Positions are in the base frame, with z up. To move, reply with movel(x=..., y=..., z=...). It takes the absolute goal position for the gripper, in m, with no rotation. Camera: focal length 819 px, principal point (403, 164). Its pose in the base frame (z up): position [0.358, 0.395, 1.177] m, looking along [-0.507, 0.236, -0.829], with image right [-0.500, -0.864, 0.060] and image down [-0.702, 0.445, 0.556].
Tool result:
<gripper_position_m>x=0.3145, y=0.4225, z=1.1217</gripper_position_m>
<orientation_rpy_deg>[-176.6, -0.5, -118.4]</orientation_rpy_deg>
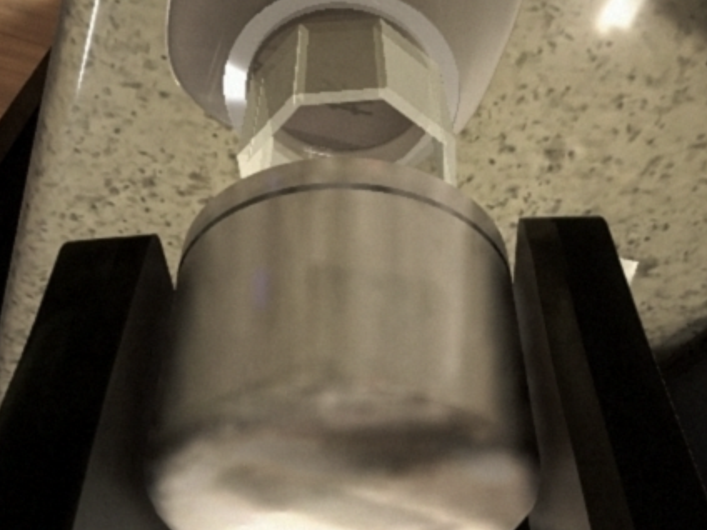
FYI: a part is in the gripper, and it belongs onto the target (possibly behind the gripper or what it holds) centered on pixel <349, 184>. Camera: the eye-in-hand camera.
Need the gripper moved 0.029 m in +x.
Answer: movel(x=0.3435, y=0.4225, z=1.1217)
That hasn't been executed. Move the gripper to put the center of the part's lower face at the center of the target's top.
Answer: movel(x=0.3123, y=0.4235, z=1.1035)
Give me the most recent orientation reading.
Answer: [-176.6, -0.5, -118.4]
